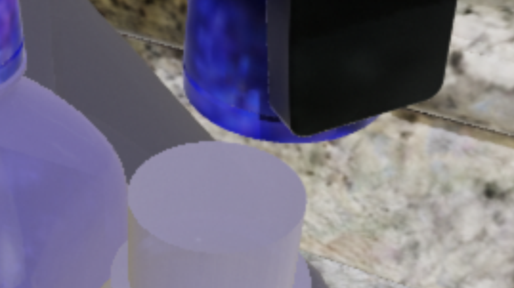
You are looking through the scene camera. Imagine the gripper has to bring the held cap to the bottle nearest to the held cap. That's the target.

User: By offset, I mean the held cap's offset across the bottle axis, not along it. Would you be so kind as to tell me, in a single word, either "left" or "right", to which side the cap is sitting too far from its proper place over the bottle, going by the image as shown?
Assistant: right
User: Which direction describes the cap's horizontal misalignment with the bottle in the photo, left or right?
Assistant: Right
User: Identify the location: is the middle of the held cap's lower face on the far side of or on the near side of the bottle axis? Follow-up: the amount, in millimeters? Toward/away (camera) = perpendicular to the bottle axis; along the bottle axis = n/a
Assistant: 17.7 mm to the far side
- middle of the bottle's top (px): (215, 193)
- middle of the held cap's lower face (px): (284, 83)
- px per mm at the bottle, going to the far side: 4.3
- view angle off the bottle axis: 52°
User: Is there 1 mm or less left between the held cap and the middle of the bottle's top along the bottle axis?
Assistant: no
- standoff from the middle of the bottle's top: 8.2 mm
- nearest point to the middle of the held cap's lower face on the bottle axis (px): (219, 147)
